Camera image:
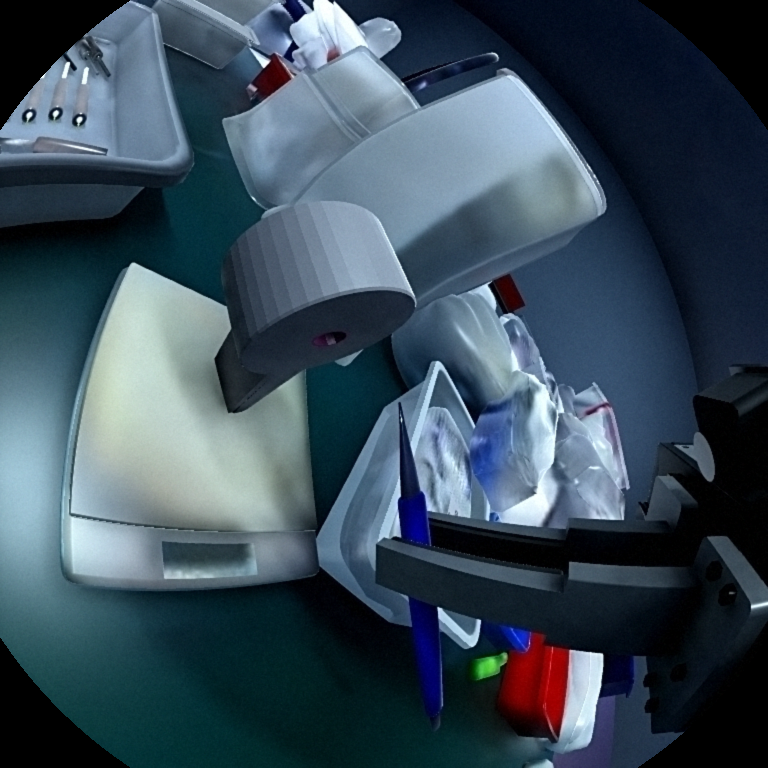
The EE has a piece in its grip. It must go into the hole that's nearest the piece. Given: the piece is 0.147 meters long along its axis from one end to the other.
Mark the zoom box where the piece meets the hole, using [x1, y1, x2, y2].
[250, 280, 510, 540]
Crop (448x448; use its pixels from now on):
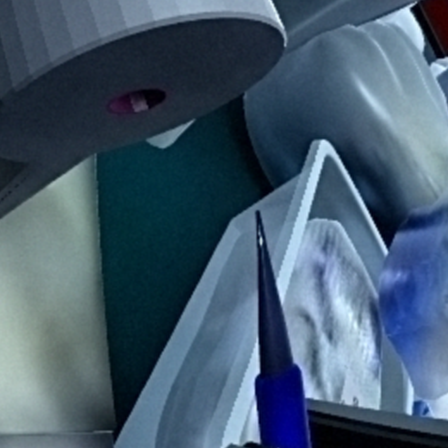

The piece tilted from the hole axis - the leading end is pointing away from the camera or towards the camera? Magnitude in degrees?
Towards, 6 degrees

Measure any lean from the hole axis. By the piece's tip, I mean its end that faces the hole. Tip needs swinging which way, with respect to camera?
Away from the camera.

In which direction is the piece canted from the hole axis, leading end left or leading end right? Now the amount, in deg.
Right, 13 degrees

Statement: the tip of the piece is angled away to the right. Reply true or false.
true

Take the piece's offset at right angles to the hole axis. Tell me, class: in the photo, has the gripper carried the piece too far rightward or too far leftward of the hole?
It has carried it too far rightward.

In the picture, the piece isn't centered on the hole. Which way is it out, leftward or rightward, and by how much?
Rightward, 10.8 mm

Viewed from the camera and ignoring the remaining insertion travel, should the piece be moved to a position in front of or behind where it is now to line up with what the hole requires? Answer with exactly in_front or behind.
in_front

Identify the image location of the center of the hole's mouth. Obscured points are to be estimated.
(139, 101)

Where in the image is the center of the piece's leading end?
(257, 210)

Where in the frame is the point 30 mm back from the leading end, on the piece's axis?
(280, 398)

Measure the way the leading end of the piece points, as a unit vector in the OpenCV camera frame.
[-0.13, -0.99, 0.03]

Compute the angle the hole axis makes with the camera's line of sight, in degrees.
72 degrees
